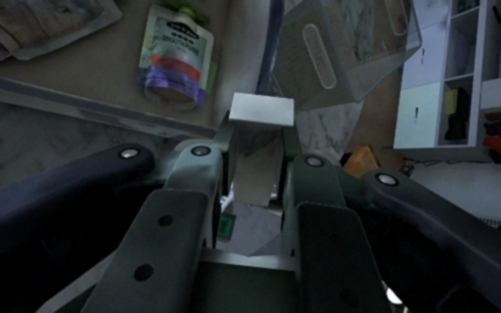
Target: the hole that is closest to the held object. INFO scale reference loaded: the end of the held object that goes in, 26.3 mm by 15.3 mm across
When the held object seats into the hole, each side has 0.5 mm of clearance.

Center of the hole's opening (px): (217, 223)
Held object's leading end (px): (251, 195)
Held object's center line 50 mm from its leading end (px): (255, 163)
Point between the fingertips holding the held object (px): (259, 131)
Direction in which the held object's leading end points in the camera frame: [-0.04, 0.53, 0.85]
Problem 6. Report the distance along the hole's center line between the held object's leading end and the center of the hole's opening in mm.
Can't tell exactly at this size: roughly 105 to 134 mm. A closer look would help.
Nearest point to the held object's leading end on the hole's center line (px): (252, 195)
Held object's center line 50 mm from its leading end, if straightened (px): (282, 169)
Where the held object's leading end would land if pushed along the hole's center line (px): (216, 223)
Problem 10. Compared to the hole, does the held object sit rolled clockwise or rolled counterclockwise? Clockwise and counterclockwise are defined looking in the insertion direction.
Counterclockwise
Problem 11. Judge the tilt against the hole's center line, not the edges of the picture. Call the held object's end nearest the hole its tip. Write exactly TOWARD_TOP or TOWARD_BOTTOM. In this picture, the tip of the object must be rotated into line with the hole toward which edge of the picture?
TOWARD_TOP
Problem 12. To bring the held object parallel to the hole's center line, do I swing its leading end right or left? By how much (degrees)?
Left, 19.2°
